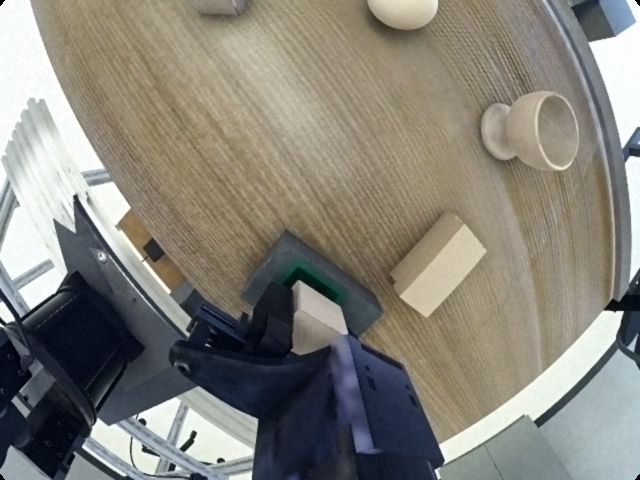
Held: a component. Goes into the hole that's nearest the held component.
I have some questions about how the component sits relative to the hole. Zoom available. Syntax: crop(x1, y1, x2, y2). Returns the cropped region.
crop(260, 230, 390, 360)
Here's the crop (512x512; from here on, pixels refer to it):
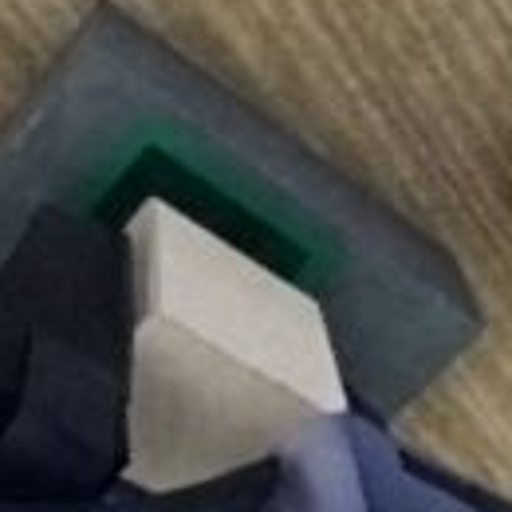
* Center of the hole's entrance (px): (171, 271)
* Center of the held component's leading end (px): (176, 323)
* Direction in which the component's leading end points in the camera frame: [-0.08, -0.29, 0.95]
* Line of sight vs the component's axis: 32 degrees
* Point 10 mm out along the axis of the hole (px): (172, 306)
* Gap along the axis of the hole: 12.1 mm
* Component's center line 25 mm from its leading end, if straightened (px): (180, 432)
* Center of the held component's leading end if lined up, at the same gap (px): (172, 314)
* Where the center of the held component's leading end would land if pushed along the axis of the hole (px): (174, 280)
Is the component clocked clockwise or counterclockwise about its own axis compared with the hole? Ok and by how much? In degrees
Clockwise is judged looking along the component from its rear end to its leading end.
Counterclockwise, 1 degree
